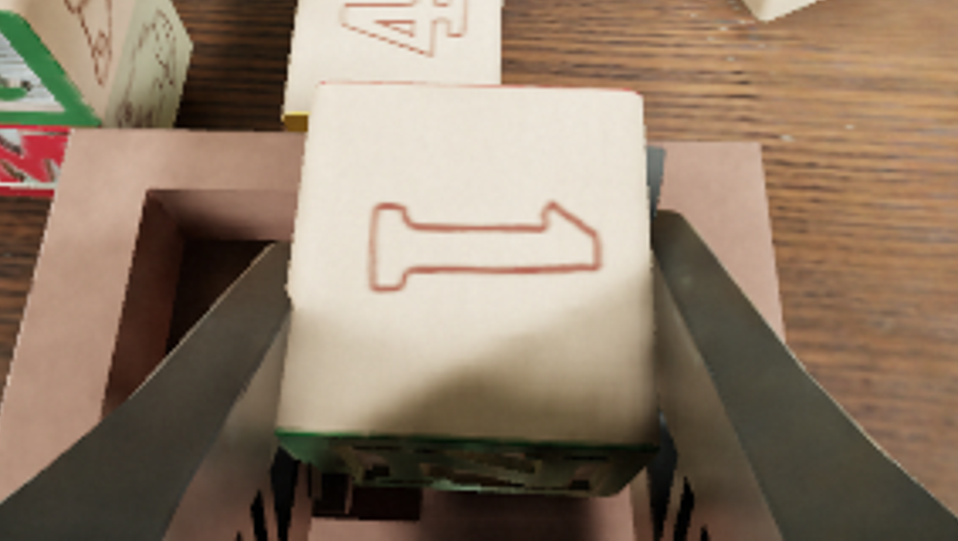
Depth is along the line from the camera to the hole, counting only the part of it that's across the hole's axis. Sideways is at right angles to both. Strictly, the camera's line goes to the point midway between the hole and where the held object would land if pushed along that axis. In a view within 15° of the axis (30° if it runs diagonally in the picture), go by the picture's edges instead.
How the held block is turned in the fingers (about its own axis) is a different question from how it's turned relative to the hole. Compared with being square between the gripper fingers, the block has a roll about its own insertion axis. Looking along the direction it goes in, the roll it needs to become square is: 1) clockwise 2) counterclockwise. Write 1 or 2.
2

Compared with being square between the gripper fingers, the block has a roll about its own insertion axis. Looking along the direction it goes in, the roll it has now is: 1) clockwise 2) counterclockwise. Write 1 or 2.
1

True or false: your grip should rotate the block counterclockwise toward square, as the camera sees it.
True

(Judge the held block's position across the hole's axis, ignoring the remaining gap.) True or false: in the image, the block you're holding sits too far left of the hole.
False

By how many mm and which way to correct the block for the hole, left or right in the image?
20 mm left

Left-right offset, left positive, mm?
-20 mm

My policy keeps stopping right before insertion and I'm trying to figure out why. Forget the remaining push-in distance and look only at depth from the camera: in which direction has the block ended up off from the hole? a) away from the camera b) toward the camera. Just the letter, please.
b

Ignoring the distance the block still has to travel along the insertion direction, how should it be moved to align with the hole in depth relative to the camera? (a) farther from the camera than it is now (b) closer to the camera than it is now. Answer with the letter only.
a

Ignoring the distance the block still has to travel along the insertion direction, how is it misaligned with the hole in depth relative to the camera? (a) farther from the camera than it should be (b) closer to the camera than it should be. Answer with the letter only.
b
